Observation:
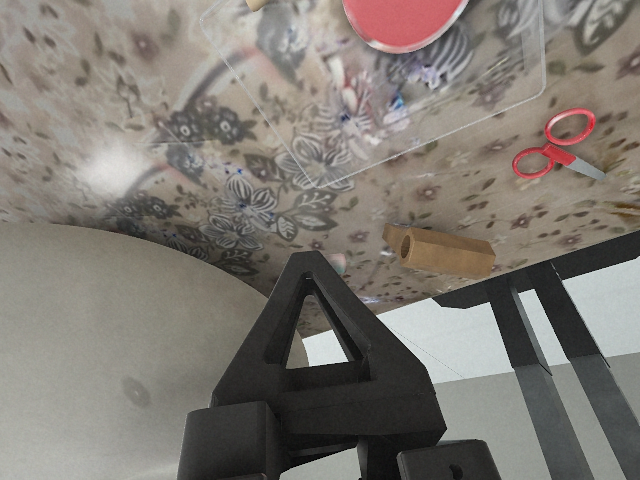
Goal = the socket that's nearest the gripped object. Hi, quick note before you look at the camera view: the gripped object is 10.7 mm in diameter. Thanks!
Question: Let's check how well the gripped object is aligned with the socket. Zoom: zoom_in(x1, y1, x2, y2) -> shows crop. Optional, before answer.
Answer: zoom_in(310, 230, 430, 350)
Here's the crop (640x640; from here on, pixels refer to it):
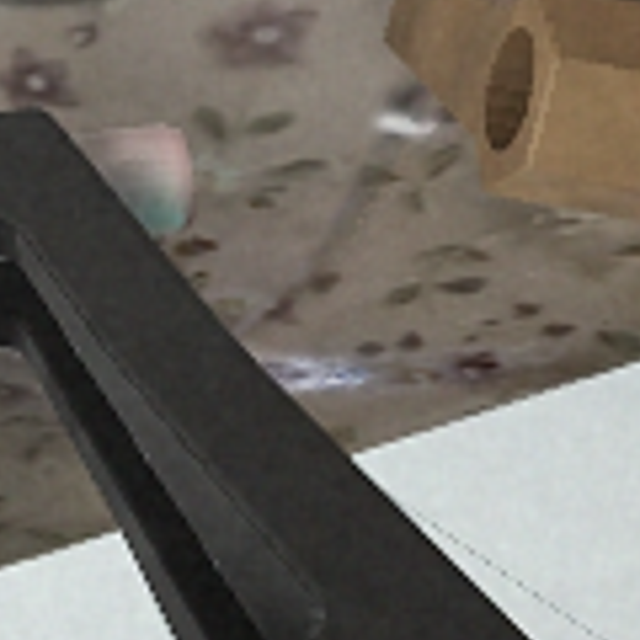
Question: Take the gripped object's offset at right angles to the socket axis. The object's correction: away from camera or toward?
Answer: Toward the camera.
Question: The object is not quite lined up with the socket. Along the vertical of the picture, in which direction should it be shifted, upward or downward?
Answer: Upward
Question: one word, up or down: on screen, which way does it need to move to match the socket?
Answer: up
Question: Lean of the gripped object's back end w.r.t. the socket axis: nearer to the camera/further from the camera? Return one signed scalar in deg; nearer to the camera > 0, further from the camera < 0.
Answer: 1
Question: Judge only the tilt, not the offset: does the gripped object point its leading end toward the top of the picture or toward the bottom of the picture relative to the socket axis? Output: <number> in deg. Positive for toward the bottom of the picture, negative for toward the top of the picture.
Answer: -17
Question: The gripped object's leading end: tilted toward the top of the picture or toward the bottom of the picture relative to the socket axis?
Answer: Up
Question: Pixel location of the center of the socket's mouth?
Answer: (509, 88)
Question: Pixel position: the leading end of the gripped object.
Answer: (185, 177)
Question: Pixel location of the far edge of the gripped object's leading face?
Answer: (176, 173)
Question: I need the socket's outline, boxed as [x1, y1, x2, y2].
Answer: [485, 25, 534, 151]
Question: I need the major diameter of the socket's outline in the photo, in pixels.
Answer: 129
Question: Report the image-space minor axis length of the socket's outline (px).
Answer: 44
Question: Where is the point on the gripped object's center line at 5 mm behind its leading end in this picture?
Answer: (134, 184)
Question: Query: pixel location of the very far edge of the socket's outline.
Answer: (487, 87)
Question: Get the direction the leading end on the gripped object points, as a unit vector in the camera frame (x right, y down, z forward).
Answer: [0.99, -0.12, 0.08]
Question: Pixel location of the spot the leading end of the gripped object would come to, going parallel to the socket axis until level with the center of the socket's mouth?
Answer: (475, 230)
